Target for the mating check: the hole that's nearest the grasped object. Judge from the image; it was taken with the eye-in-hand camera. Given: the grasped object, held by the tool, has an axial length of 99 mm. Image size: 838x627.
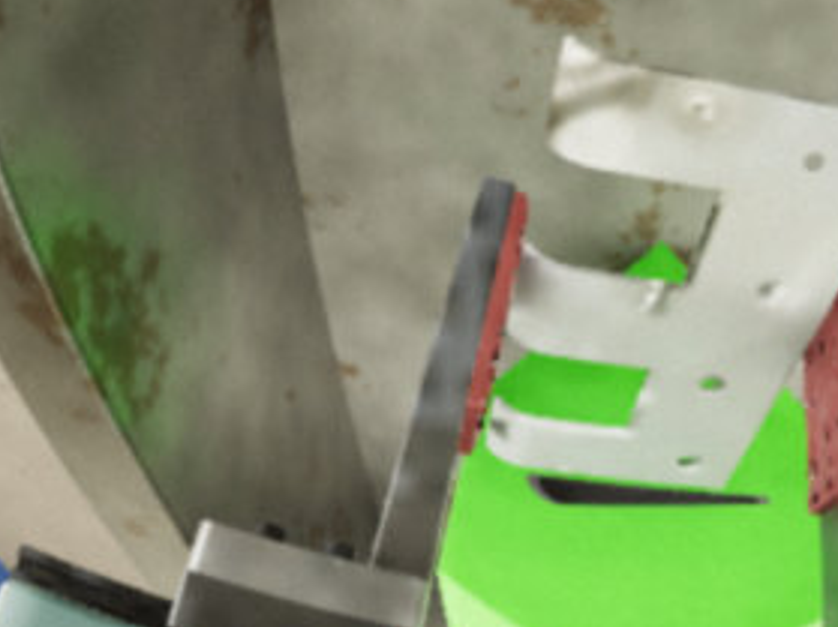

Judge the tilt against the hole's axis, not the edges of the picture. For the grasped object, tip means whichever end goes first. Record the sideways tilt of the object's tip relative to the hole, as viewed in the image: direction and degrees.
Left, 8°

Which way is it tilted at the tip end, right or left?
left

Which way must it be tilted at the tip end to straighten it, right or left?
right

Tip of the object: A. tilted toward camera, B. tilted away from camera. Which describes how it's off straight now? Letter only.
B

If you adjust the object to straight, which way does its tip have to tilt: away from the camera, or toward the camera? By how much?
Toward the camera, 2 degrees

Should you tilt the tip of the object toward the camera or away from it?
toward

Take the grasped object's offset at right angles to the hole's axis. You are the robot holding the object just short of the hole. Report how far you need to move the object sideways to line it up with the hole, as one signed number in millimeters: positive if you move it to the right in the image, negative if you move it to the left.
+10 mm

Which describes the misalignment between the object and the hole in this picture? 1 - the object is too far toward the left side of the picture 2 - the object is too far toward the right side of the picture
1

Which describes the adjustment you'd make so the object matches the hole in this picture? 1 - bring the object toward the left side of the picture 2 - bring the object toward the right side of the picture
2

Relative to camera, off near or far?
Near

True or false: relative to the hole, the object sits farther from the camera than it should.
False

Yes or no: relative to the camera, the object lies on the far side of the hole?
No
